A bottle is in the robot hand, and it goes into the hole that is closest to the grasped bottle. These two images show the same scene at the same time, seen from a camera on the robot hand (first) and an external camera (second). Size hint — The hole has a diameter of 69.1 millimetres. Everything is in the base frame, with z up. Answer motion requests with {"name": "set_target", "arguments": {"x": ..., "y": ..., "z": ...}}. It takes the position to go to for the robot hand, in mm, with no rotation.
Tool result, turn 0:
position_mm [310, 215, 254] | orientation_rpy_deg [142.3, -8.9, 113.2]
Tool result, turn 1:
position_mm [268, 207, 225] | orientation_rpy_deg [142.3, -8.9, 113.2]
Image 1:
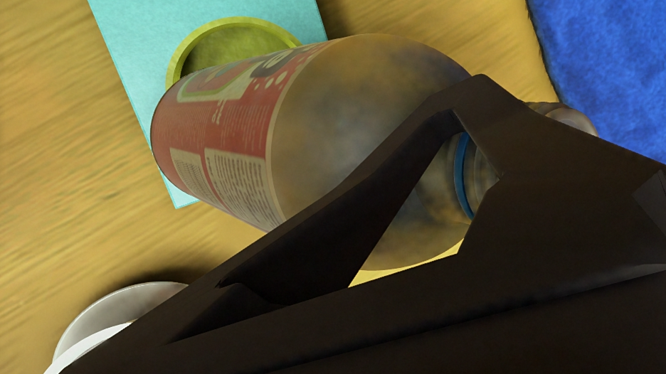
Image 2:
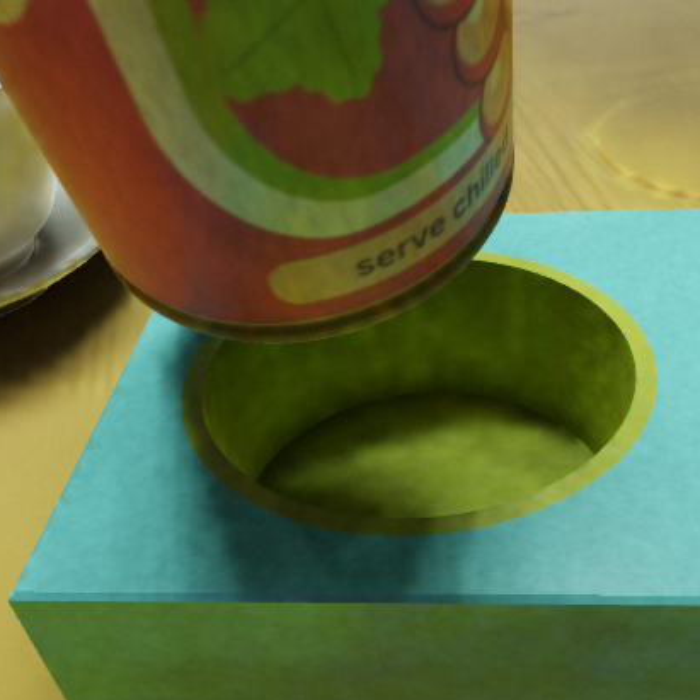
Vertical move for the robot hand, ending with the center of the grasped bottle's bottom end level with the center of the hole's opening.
{"name": "set_target", "arguments": {"x": 268, "y": 207, "z": 200}}

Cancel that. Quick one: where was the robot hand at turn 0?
[310, 215, 254]

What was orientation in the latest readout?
[142.3, -8.9, 113.2]

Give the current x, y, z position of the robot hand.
[268, 207, 225]
